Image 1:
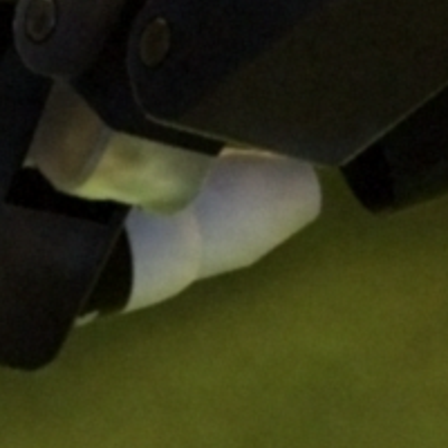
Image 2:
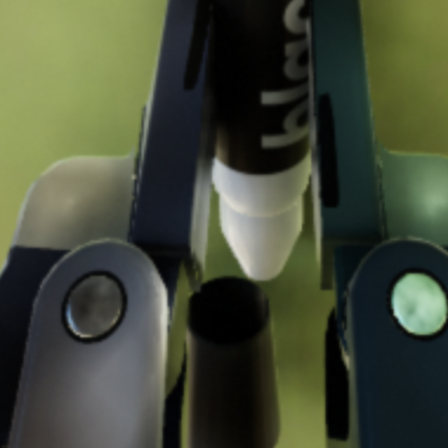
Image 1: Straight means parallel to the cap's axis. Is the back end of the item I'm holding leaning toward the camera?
Yes.
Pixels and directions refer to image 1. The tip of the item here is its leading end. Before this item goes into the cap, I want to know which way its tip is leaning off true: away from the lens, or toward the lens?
Away from the lens
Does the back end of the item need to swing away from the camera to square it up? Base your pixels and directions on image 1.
Yes
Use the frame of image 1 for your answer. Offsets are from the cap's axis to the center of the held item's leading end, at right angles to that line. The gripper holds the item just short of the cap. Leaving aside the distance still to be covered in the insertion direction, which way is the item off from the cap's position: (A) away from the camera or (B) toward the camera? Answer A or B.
A
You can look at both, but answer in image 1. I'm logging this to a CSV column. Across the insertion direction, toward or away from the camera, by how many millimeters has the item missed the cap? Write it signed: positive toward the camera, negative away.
-8.3
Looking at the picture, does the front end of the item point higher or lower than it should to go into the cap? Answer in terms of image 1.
lower
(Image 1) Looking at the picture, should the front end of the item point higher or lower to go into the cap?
higher
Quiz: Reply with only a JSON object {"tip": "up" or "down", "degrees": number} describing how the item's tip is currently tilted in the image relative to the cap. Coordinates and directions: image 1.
{"tip": "down", "degrees": 8}
